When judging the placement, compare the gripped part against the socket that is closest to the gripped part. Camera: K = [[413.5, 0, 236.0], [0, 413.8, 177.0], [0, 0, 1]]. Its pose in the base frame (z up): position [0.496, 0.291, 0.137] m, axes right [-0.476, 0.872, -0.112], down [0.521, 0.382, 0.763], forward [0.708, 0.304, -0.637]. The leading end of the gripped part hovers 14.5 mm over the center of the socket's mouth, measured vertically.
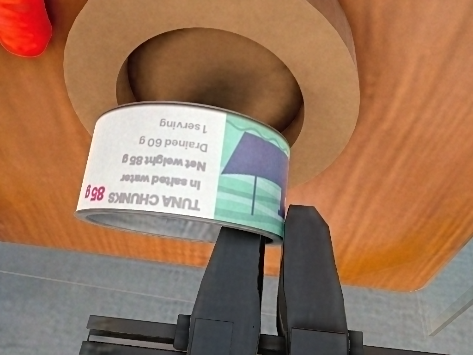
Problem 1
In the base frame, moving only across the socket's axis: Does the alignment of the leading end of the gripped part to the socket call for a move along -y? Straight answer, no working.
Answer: No

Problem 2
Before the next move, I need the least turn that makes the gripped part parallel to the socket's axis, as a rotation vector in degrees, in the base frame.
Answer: [12, -23, 0]

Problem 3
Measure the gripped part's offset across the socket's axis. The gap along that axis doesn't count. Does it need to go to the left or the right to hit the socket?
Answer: right

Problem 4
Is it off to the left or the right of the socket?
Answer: left

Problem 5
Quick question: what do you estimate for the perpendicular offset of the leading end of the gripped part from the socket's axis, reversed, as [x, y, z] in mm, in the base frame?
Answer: [-1.3, 2.5, 0.0]

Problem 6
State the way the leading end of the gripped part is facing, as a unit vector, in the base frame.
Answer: [-0.38, -0.20, -0.90]

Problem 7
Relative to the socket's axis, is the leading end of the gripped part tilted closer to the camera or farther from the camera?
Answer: Closer

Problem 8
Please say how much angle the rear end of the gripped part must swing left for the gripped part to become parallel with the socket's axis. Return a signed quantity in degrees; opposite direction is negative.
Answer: 5.0

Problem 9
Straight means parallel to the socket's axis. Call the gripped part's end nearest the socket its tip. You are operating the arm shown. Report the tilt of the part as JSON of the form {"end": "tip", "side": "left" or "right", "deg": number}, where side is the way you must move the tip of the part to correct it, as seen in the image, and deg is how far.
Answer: {"end": "tip", "side": "right", "deg": 5.0}

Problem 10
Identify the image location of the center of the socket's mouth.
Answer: [209, 113]

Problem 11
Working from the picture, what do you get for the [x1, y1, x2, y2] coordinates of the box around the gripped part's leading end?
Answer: [97, 99, 290, 167]

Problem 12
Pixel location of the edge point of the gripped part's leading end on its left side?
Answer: [98, 125]

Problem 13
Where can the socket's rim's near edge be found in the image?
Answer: [230, 31]

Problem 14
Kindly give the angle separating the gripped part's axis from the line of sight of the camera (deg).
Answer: 71.6°

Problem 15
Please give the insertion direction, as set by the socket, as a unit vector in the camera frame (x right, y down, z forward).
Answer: [0.11, -0.76, 0.64]

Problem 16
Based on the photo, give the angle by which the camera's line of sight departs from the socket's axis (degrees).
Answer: 42.5°

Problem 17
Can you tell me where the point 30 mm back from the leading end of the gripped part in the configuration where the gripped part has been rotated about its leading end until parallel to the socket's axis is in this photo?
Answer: [177, 211]

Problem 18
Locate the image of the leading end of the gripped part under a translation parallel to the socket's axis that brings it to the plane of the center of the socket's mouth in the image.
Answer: [202, 112]

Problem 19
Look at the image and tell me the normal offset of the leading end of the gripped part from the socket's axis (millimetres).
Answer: 2.8 mm
